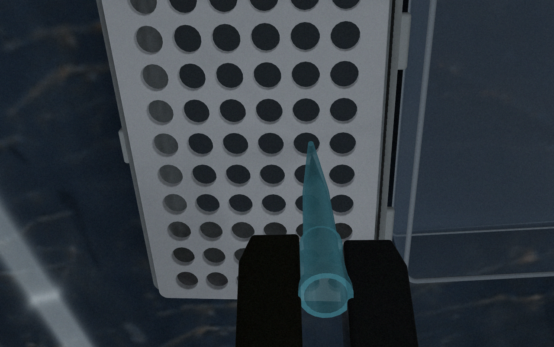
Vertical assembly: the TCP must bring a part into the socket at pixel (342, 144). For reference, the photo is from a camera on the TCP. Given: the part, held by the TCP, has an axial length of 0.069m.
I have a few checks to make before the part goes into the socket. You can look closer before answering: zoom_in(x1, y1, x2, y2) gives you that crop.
zoom_in(240, 70, 410, 240)
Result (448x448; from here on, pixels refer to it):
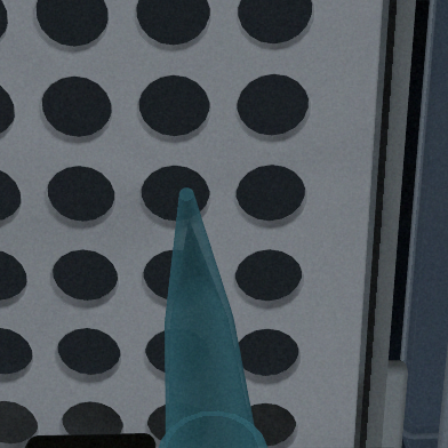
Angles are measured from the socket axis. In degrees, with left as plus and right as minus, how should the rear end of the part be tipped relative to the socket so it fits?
+3.1°
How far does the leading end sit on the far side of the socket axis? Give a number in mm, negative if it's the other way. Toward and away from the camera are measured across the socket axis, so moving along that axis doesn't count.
-2
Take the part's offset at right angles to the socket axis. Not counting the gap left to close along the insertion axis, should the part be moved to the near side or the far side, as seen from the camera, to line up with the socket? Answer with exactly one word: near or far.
far
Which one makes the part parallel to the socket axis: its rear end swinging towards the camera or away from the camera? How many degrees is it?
4.5 deg away
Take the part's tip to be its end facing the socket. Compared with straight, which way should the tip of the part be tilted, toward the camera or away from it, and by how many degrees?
Toward the camera, 4.5°
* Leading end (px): [186, 194]
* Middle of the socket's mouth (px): [270, 197]
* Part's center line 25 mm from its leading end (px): [196, 293]
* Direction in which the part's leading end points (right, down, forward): [0.02, -0.42, 0.91]
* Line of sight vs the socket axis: 26.4 deg
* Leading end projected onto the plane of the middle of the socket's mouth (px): [186, 188]
